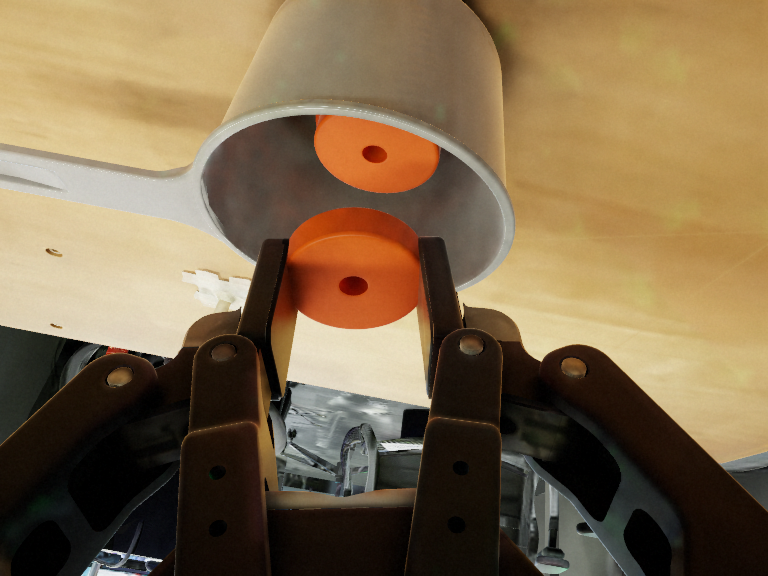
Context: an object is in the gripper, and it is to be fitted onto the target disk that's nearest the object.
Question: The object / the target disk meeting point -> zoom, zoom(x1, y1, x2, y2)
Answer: zoom(180, 40, 540, 400)
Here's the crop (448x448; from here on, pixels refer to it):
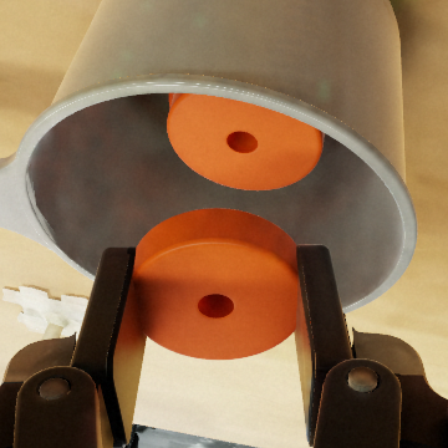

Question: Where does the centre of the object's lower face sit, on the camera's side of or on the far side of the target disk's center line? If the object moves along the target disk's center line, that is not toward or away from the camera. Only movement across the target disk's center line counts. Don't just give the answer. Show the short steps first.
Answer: Leading end at (218,272), target disk at (243,142)
Gap along the axis ≈ 34.5 mm
Pushed straight on, it lands at (242,149)
Its miss has a component of 7.2 px away from the camera
Scale that way ≈ 2.85 px/mm
Offset = 7.2 / 2.85 = 2.5 mm
Answer: Far side

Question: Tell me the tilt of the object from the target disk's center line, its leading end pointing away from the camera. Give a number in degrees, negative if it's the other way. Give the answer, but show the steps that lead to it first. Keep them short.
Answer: Leading end at (218,272)
10 mm back along its center line: (217,307)
If it were straight, that would be at (210,313)
The difference has a component of 5.5 px towards the camera
At about 2.25 px/mm, that's 5.5 / 2.25 = 2.4 mm
Its tail end leans asin(2.4 / 10) = 14° that way, so its leading end points away from the camera
Answer: 14

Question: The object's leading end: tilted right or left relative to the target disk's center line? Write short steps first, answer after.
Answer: Leading end at (218,272)
10 mm back along its center line: (217,307)
If it were straight, that would be at (210,313)
The difference has a component of 5.8 px right
At about 4.87 px/mm, that's 5.8 / 4.87 = 1.2 mm
Its tail end leans asin(1.2 / 10) = 7° that way, so its leading end points left
Answer: Left
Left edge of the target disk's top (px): (165,126)
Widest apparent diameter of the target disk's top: 159 px
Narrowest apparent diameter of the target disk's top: 107 px
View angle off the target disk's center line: 49°
